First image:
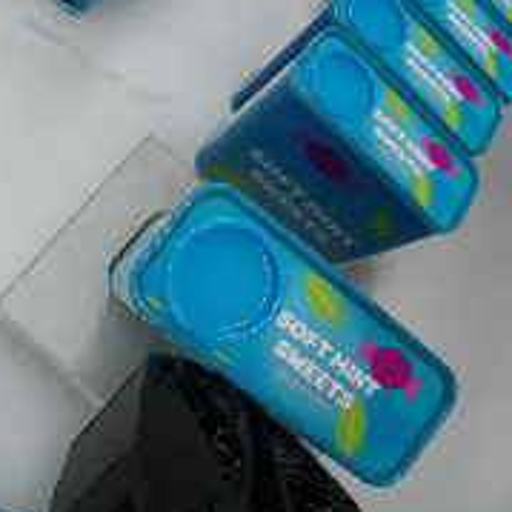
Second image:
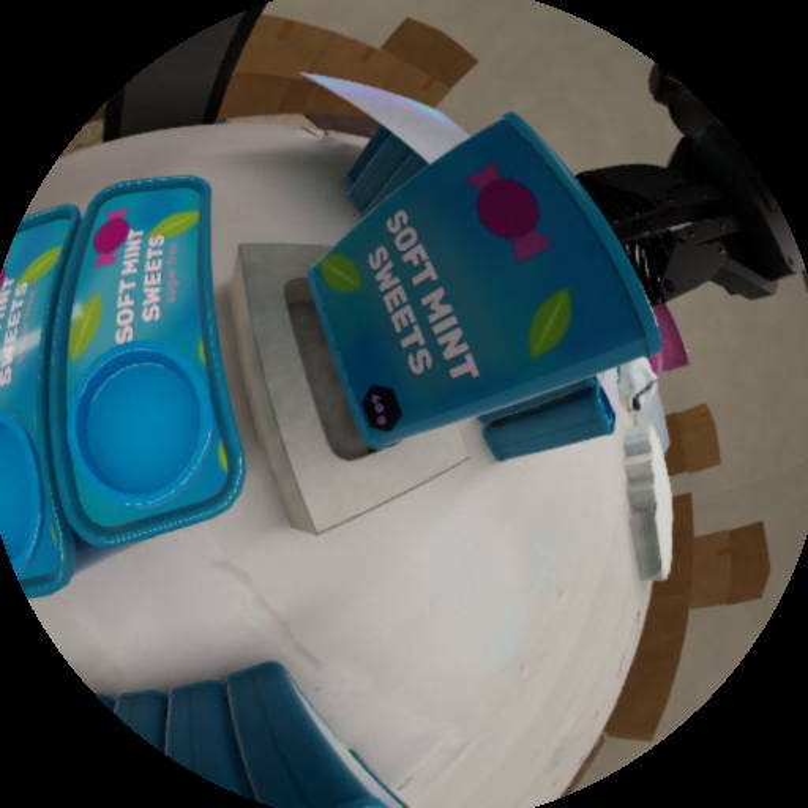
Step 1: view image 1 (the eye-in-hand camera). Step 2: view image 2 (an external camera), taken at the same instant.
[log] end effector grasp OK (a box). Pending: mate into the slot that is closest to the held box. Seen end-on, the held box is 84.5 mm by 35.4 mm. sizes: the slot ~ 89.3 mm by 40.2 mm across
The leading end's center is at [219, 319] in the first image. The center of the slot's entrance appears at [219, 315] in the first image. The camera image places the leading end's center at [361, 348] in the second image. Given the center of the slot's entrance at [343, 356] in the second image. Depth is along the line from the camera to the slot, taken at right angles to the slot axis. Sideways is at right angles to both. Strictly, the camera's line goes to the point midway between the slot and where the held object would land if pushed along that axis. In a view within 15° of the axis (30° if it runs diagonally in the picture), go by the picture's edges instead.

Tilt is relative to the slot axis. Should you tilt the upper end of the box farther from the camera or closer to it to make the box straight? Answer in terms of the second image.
closer

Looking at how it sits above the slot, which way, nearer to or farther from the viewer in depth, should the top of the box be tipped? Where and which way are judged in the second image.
Toward the viewer

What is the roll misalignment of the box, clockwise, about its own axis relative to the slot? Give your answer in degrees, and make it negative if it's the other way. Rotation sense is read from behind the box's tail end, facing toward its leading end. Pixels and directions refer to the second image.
-3

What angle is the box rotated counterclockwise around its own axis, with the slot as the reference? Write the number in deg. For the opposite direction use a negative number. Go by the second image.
3

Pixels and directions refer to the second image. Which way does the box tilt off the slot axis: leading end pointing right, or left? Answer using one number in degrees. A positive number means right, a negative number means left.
-9

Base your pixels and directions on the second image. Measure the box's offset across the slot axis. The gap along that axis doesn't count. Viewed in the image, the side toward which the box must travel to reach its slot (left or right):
Left

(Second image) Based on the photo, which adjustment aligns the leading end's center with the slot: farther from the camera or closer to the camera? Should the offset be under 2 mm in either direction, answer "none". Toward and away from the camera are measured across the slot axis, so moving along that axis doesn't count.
closer

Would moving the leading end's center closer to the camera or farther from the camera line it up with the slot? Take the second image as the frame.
closer

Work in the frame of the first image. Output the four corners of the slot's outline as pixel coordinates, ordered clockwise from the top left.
[164, 199], [327, 348], [272, 428], [98, 276]

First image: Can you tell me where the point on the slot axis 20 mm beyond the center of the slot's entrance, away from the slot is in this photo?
[240, 309]

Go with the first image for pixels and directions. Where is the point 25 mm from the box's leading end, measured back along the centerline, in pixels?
[234, 323]

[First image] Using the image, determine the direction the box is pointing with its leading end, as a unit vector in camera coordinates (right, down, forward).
[-0.10, 0.10, 0.99]

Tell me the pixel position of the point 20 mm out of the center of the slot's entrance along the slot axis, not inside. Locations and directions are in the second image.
[363, 334]

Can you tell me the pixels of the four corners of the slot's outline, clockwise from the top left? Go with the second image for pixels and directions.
[280, 278], [352, 278], [412, 438], [336, 467]

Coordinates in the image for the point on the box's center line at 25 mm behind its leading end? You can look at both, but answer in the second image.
[405, 320]

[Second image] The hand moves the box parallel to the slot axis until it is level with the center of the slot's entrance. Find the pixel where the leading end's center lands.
[352, 357]

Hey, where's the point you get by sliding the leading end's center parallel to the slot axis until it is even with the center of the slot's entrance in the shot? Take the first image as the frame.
[210, 321]
